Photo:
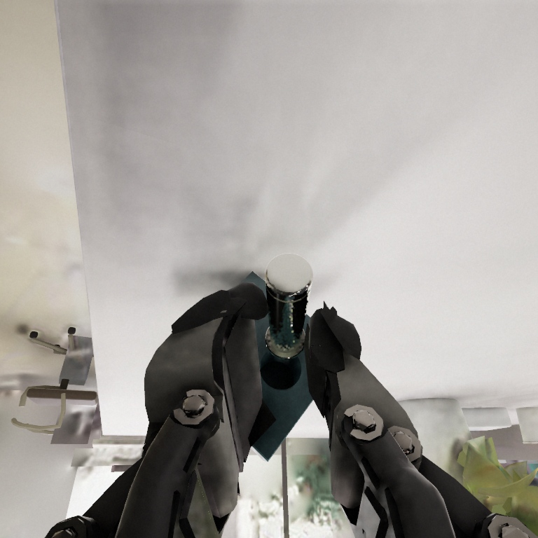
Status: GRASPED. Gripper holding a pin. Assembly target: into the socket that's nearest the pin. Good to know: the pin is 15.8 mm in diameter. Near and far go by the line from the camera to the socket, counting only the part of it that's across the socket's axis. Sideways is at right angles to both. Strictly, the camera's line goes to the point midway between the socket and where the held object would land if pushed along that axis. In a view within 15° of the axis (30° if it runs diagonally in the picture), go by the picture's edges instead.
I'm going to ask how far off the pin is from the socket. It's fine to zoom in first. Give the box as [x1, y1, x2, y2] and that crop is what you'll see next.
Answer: [230, 250, 420, 440]
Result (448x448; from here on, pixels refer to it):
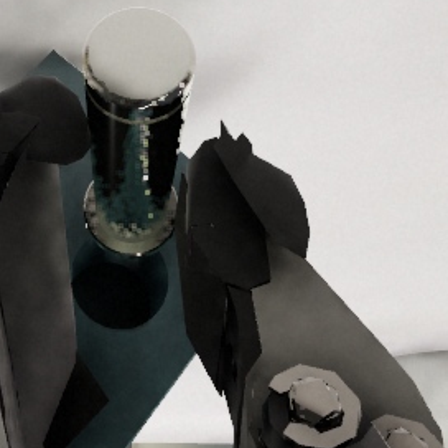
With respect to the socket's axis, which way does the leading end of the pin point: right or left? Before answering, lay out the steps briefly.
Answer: Leading end at (131, 212)
50 mm back along its center line: (137, 86)
If it were straight, that would be at (180, 78)
The difference has a component of 36.4 px left
At about 8.92 px/mm, that's 36.4 / 8.92 = 4.1 mm
Its back end leans asin(4.1 / 50) = 5° that way, so its leading end points right
Answer: Right
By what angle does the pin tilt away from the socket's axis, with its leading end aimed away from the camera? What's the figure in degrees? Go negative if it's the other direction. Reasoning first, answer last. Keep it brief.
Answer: If it were straight, the pin would be seen about 19° from end-on
It's seen about 16° from end-on
Its back end leans 19 - 16 = 3° toward the camera, so its leading end points away from the camera
Answer: 3
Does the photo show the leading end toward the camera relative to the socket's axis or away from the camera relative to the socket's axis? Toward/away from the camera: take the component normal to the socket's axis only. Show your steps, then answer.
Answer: Leading end at (131, 212), socket at (119, 277)
Gap along the axis ≈ 17.2 mm
Pushed straight in, it lands at (120, 240)
Its miss has a component of 34.9 px away from the camera
Scale that way ≈ 5.36 px/mm
Offset = 34.9 / 5.36 = 6.5 mm
Answer: Away
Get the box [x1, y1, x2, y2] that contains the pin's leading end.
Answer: [84, 167, 177, 259]
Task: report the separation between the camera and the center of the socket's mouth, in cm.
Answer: 15.0 cm
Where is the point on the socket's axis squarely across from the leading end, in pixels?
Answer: (130, 253)
